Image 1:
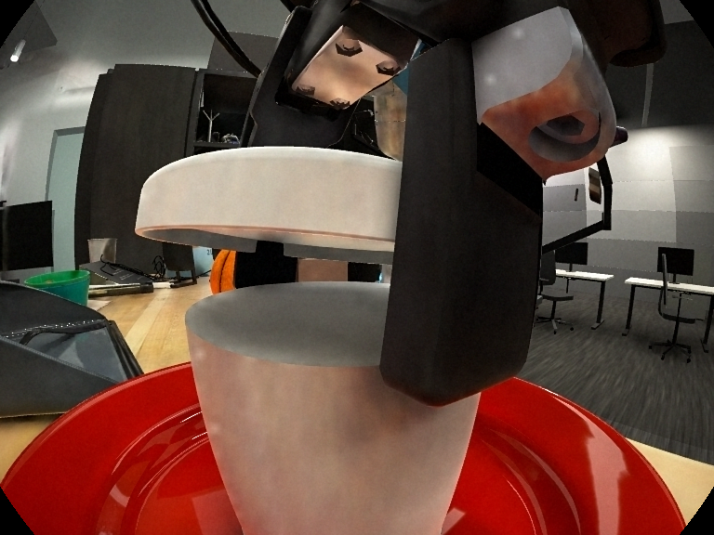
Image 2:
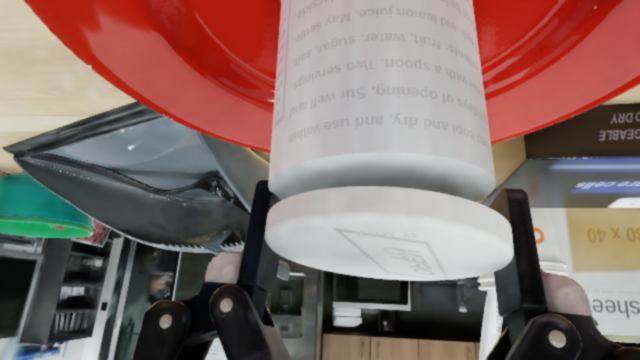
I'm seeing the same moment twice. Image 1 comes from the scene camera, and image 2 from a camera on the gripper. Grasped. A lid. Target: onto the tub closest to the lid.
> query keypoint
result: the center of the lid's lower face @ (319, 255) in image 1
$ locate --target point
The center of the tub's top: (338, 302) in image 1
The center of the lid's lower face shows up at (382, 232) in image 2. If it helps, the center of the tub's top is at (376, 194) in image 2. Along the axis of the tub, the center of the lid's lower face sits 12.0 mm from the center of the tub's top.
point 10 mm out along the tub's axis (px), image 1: (338, 262)
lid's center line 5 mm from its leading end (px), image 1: (321, 233)
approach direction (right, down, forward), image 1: [-0.02, 0.99, 0.10]
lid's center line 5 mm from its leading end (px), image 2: (381, 246)
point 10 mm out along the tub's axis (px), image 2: (377, 223)
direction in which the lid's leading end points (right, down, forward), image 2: [0.11, -0.90, 0.41]
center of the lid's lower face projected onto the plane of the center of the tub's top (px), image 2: (381, 198)
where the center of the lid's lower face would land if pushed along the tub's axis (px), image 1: (319, 306)
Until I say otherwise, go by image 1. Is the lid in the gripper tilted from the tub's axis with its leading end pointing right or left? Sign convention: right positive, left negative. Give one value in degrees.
-4.6
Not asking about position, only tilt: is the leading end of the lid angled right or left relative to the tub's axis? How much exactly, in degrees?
left, 4.6°
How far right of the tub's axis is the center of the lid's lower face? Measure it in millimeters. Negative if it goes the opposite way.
-4
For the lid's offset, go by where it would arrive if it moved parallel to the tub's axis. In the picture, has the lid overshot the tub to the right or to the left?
It has overshot to the left.
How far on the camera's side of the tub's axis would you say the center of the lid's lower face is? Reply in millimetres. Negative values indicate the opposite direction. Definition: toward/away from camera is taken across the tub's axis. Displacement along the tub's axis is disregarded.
4
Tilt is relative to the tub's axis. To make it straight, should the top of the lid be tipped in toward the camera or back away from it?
It should be tipped 6.4 degrees in toward the camera.
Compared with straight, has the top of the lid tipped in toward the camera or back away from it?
It has tipped 6.4 degrees back away from the camera.
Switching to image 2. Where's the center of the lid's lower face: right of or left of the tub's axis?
right
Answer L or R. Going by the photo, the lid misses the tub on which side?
R
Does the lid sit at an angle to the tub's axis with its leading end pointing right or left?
right
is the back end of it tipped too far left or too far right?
left
